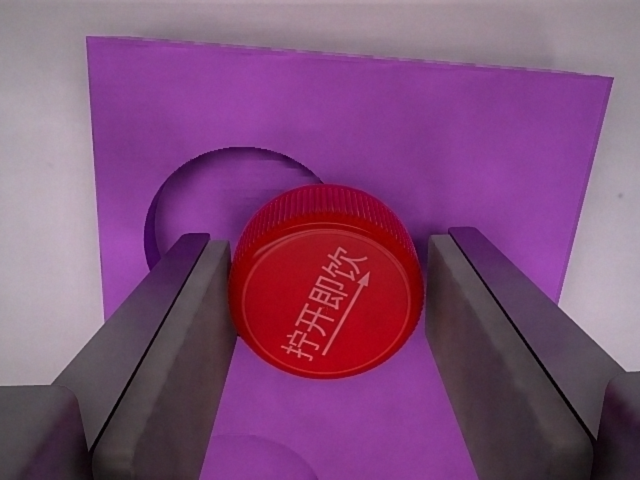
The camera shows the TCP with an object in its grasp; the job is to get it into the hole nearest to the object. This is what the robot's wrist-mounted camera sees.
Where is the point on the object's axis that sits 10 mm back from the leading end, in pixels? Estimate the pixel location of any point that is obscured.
(325, 298)
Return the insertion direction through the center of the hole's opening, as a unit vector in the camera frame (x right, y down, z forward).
[-0.03, -0.34, 0.94]
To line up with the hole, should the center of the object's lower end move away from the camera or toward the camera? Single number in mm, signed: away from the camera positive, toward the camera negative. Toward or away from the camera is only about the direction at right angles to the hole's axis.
-0.2
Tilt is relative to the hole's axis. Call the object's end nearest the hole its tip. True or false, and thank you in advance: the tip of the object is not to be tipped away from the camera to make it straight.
False
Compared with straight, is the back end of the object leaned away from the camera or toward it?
Away from the camera
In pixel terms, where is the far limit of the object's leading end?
(316, 339)
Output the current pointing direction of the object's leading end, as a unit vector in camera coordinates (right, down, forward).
[-0.01, -0.44, 0.90]
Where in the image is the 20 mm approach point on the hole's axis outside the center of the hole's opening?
(232, 298)
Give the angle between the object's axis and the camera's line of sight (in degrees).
29
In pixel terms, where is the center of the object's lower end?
(324, 266)
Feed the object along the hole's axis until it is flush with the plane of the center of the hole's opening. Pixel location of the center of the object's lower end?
(323, 255)
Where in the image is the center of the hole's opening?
(246, 247)
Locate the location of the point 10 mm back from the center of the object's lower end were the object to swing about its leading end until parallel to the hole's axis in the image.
(327, 292)
